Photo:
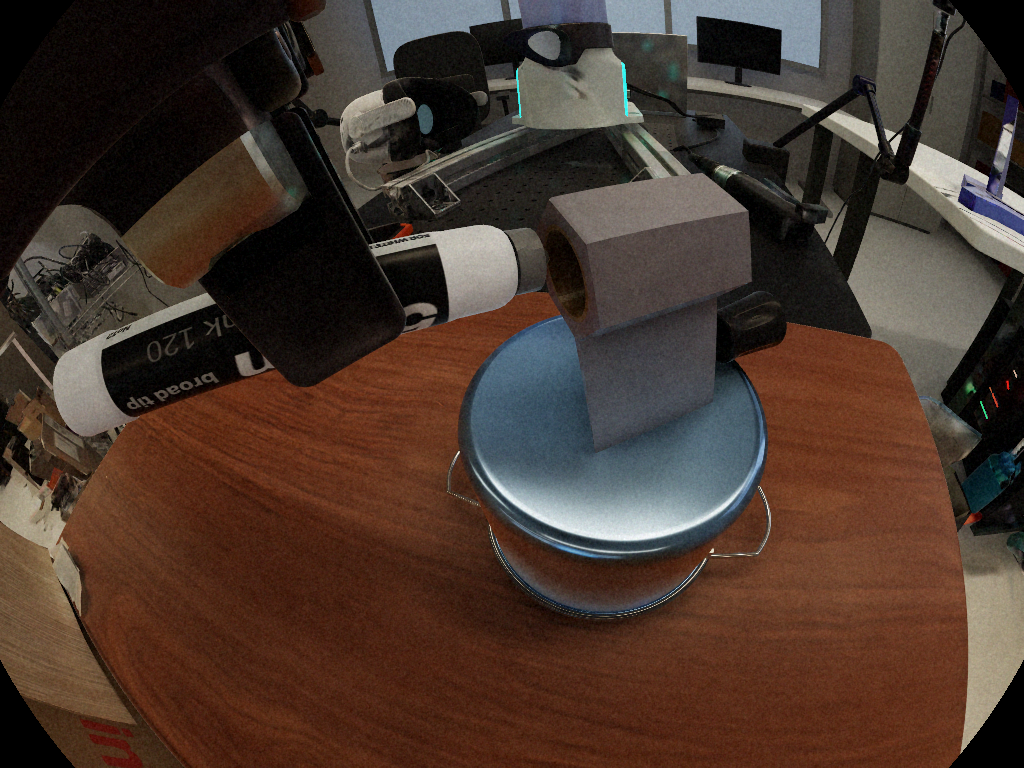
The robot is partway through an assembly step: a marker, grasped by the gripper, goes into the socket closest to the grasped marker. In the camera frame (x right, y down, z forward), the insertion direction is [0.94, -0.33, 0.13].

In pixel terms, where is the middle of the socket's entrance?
(564, 273)
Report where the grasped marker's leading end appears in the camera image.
(548, 256)
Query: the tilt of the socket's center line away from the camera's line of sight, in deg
71 deg
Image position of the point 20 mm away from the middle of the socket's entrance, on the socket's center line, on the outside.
(465, 303)
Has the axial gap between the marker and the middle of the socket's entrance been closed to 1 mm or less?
yes
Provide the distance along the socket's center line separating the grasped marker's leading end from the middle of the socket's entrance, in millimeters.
1 mm
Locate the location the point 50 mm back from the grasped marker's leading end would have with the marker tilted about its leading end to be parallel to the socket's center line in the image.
(310, 335)
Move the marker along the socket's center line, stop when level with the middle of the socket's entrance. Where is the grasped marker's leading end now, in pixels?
(552, 255)
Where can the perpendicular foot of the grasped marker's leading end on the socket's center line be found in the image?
(559, 275)
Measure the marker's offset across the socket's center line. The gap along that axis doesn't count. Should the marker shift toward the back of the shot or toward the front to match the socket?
Toward the front
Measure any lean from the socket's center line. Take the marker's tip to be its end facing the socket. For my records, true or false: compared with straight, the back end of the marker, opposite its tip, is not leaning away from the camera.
True
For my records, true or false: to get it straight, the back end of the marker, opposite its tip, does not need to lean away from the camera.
False
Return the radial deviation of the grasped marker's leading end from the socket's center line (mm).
6 mm
